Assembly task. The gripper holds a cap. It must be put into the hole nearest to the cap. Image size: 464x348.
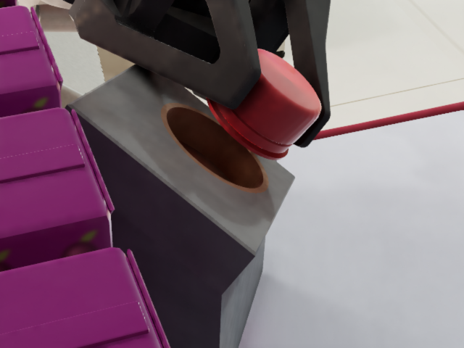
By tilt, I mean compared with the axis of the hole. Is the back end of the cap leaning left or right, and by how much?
Right, 3°
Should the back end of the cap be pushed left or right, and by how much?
Left, 3°
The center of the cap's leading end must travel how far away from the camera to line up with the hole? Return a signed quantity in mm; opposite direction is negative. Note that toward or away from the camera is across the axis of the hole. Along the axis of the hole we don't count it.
+0.1
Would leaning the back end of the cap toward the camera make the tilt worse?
Yes
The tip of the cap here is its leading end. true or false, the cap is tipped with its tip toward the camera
false
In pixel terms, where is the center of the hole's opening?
(215, 146)
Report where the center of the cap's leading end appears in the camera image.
(245, 123)
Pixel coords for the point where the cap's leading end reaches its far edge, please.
(257, 109)
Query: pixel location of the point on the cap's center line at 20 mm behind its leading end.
(285, 79)
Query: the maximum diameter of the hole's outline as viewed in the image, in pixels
119 px
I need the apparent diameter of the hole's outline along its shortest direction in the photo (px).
42 px
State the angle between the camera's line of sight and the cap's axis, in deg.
68°
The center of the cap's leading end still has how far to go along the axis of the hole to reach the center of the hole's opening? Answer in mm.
12.6 mm
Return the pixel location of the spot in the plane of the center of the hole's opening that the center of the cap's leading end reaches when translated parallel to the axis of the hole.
(222, 152)
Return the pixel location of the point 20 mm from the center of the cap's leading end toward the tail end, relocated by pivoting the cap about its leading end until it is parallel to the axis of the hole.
(283, 76)
